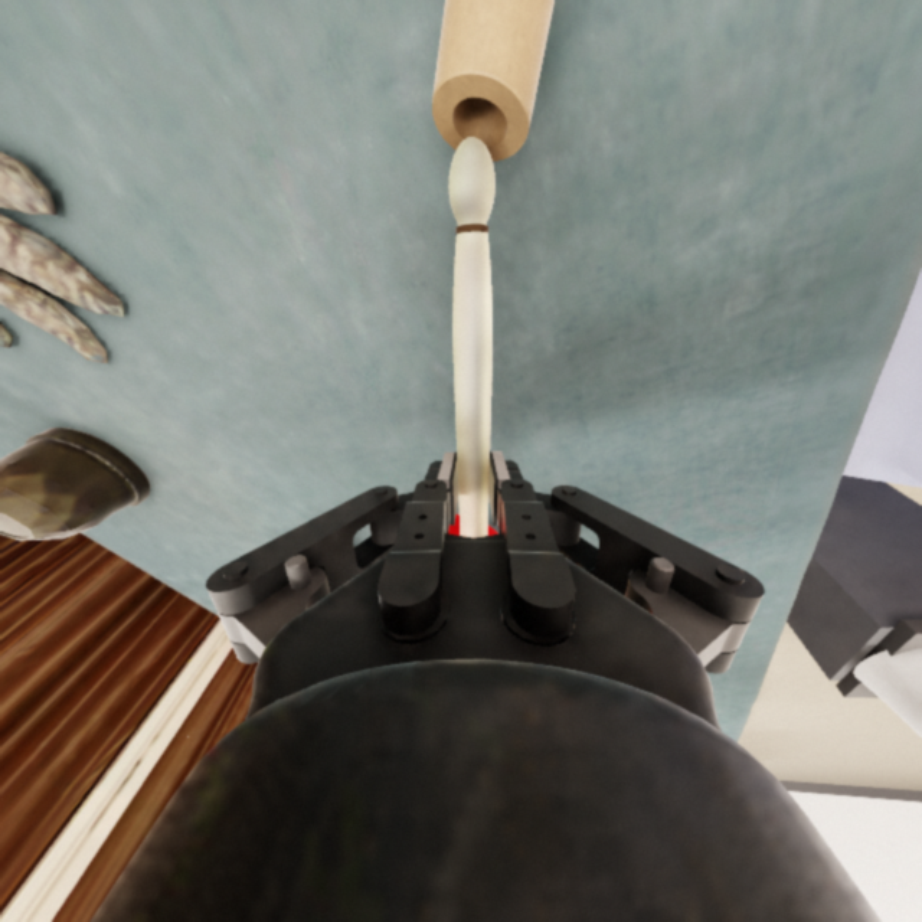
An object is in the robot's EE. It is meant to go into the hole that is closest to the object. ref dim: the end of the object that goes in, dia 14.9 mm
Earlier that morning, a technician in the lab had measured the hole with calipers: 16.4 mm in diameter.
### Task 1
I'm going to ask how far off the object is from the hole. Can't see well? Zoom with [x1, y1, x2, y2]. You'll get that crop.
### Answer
[340, 20, 610, 290]
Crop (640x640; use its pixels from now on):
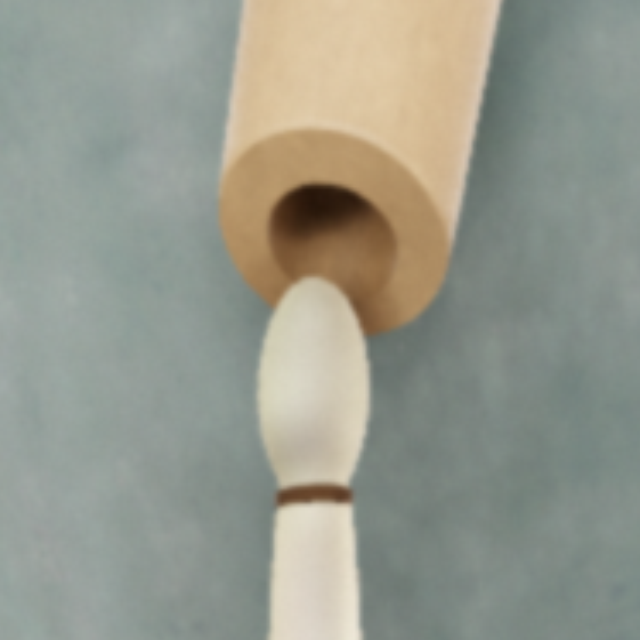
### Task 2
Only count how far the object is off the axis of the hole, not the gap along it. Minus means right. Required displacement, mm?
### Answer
-1.8 mm
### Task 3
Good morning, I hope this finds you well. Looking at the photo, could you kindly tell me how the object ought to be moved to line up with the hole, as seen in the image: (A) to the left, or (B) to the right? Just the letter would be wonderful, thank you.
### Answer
B
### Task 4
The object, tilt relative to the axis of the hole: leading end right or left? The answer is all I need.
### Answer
Left
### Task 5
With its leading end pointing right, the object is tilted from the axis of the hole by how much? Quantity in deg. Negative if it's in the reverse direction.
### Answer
-13
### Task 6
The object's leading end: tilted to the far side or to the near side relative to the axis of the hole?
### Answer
Near side
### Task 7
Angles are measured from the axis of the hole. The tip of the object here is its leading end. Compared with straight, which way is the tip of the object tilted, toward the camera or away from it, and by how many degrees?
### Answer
Toward the camera, 16°
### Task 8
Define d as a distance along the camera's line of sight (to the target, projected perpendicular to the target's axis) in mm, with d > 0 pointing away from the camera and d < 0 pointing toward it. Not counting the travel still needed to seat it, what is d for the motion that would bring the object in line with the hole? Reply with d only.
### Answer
-3.1
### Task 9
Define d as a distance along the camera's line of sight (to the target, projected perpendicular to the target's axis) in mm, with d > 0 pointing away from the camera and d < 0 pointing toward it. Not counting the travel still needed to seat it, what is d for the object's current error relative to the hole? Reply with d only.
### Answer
3.1
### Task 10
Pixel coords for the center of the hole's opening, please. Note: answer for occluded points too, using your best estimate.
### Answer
(332, 247)
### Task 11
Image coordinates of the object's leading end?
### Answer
(312, 279)
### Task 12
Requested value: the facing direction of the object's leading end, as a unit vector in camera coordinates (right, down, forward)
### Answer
[-0.03, -0.86, -0.51]
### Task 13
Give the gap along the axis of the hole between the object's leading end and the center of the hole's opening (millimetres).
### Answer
1.6 mm
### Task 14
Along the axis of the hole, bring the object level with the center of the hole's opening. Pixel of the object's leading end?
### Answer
(315, 264)
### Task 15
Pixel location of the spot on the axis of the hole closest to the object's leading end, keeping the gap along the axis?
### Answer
(330, 264)
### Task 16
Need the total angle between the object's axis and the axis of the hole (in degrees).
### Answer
21 degrees
